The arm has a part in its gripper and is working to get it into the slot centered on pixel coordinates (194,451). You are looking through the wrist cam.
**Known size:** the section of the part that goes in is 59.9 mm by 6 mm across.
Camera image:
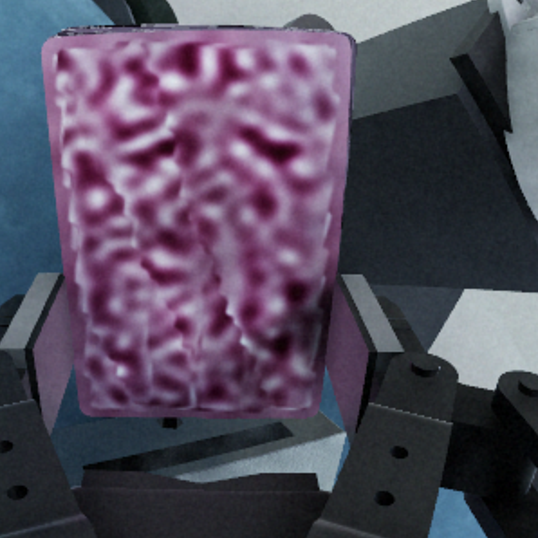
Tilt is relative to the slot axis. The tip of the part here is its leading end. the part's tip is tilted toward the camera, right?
no

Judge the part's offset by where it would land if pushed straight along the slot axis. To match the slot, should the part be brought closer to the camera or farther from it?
Farther

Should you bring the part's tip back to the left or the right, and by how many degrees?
The left, 3°

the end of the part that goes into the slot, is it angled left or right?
right

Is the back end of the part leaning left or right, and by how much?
Left, 3°

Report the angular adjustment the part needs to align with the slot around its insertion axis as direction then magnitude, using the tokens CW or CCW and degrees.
CCW 28

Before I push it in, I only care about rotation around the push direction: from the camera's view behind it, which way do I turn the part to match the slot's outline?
Counterclockwise

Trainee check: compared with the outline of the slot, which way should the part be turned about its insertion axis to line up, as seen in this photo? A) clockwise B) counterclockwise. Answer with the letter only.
B
